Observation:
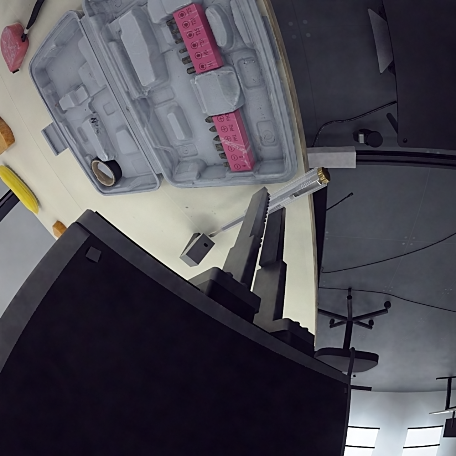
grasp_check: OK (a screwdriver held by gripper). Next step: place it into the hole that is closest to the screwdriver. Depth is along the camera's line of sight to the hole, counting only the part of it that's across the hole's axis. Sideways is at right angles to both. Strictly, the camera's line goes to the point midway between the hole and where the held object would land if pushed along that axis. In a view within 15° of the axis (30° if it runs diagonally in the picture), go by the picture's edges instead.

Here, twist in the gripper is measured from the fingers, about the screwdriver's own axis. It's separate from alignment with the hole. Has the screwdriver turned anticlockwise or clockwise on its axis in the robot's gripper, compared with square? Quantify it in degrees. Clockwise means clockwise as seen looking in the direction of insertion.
Hard to tell from this view: somewhere between 17° clockwise and 44° anticlockwise. I'd look again from closer, or from another side.

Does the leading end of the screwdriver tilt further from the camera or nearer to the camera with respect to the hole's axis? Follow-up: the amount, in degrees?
nearer, 18°

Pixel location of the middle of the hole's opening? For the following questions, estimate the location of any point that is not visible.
(205, 245)

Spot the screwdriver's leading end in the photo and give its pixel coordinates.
(209, 236)

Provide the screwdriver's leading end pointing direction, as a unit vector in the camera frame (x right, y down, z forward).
[-0.60, 0.32, 0.74]

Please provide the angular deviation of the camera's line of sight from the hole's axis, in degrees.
17°

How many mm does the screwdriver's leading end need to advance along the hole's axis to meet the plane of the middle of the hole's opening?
Unclear at this size: about 4 to 30 mm. A closer look would settle it.

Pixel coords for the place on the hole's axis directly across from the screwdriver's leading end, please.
(210, 242)

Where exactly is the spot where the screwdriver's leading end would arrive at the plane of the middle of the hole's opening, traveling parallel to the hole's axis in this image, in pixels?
(205, 239)
